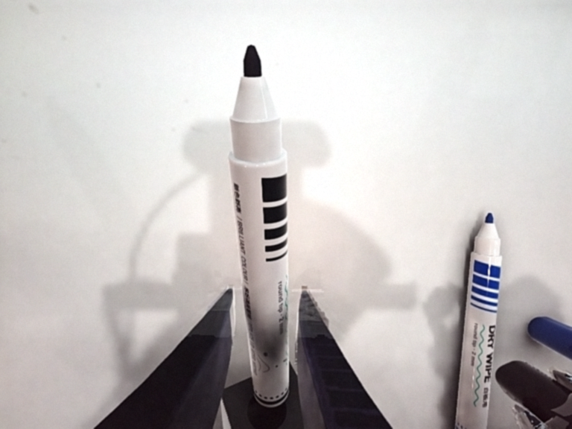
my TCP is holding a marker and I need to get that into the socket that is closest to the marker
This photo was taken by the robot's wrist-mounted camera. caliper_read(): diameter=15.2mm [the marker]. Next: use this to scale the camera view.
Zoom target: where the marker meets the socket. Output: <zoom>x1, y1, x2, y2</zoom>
<zoom>160, 259, 330, 429</zoom>
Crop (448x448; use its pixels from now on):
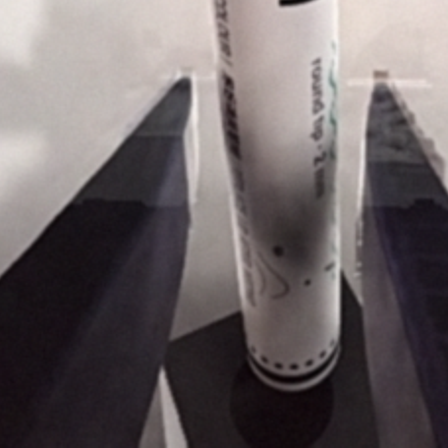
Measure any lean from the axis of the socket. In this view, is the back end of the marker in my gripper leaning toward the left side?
Yes
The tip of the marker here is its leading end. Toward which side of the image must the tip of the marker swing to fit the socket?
Left
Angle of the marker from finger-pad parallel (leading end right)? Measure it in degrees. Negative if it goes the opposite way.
0.6
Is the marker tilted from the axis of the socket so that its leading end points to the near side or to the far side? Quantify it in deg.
1.5° to the far side
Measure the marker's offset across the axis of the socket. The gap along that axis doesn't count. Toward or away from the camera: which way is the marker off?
Away from the camera
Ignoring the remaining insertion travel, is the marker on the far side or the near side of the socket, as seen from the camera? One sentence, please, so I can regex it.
It is on the far side.
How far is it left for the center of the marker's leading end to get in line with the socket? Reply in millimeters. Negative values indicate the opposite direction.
1.7
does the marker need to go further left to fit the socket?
yes
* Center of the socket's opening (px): (282, 397)
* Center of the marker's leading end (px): (294, 357)
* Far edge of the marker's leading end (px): (295, 320)
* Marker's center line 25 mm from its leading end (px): (289, 268)
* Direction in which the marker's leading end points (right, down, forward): [0.01, 0.85, 0.53]
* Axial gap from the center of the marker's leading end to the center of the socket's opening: 1.2 mm
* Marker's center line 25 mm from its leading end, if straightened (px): (298, 265)
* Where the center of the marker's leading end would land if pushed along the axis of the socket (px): (294, 361)
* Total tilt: 3.6°
